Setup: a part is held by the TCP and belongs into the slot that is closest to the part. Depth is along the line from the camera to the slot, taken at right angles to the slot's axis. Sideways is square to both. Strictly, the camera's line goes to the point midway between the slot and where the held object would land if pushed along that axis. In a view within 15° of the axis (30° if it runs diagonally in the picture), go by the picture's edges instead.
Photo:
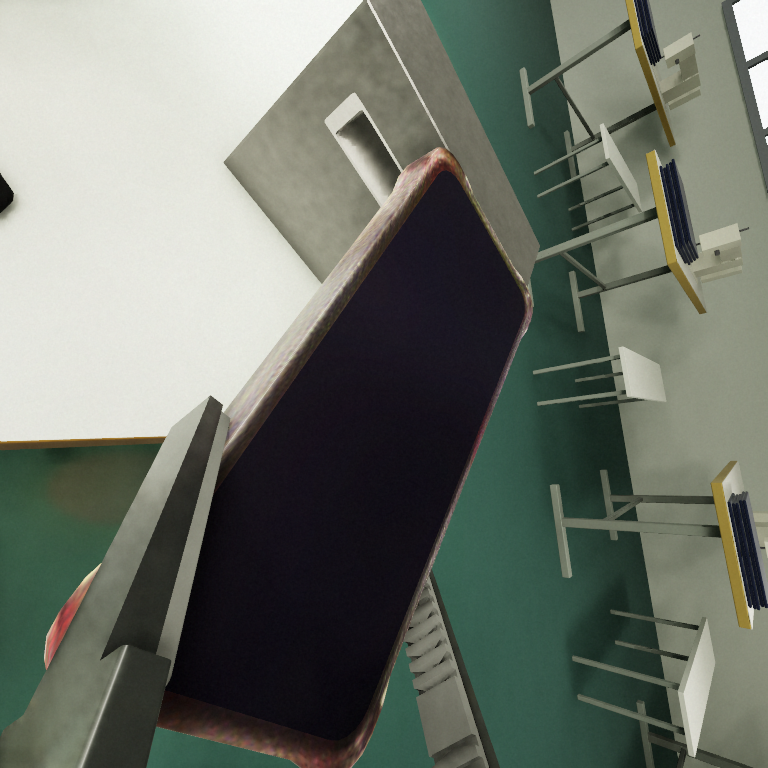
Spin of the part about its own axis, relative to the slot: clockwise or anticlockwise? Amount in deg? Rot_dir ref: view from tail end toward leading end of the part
1° clockwise

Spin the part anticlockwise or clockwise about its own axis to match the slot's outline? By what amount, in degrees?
1° anticlockwise

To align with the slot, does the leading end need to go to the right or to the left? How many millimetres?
33 mm left

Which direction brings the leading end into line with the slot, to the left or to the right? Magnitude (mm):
33 mm left

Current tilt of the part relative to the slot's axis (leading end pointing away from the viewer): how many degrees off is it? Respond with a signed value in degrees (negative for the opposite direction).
-9
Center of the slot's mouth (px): (405, 212)
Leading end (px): (482, 235)
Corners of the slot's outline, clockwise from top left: (334, 133), (362, 108), (467, 281), (439, 292)
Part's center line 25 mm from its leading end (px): (461, 274)
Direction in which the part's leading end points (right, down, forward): [0.43, -0.77, 0.47]
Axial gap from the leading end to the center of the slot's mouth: 5 mm
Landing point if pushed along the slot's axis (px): (485, 229)
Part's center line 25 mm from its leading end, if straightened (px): (466, 267)
